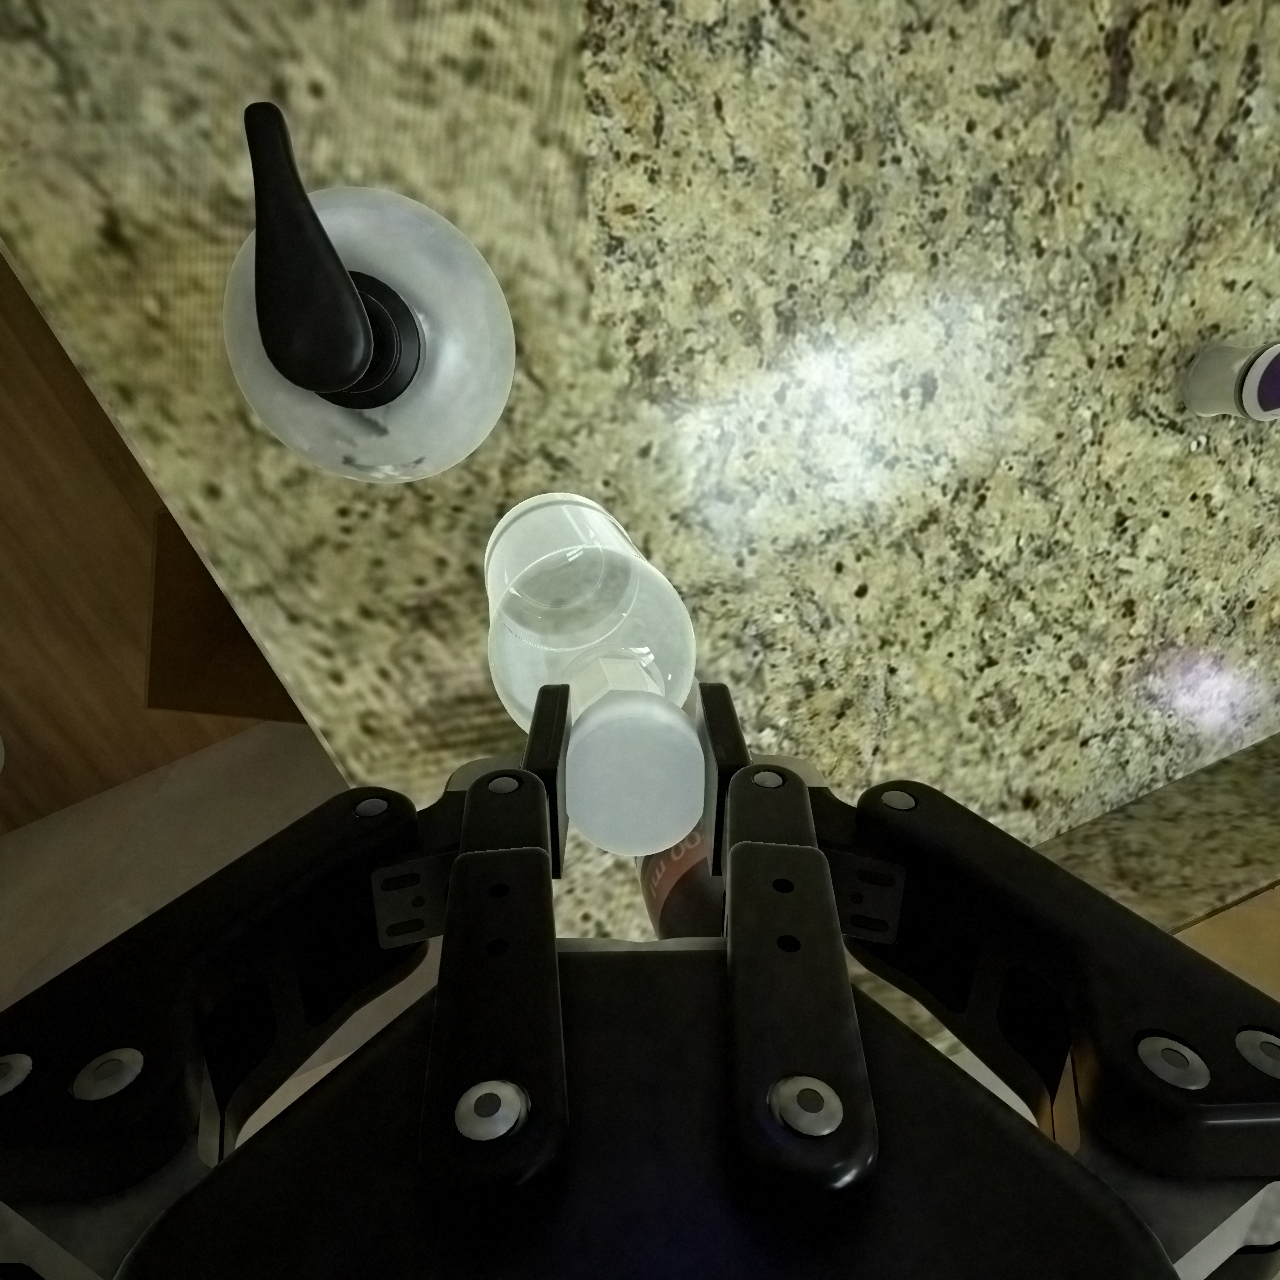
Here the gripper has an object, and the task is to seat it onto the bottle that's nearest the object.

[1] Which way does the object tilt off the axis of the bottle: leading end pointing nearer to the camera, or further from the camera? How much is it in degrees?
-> further, 13.1°

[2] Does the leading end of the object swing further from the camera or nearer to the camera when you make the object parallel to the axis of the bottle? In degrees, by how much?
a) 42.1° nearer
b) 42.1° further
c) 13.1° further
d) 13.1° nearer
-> d

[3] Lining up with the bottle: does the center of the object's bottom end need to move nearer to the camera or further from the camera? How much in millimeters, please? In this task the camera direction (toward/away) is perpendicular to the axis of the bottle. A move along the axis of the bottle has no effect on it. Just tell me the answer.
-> further, 2.0 mm

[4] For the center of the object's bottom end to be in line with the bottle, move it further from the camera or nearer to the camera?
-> further

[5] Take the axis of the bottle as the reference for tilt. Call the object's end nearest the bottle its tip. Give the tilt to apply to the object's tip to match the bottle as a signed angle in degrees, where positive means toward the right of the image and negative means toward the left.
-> -5.8°

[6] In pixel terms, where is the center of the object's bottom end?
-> (633, 756)

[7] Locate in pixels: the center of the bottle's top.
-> (623, 728)

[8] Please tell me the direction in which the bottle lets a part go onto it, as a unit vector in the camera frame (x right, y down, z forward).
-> [-0.20, -0.34, 0.92]

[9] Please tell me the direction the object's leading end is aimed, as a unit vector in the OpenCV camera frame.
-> [-0.03, -0.18, 0.98]

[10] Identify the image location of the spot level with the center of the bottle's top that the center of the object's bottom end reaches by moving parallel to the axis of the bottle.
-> (619, 721)
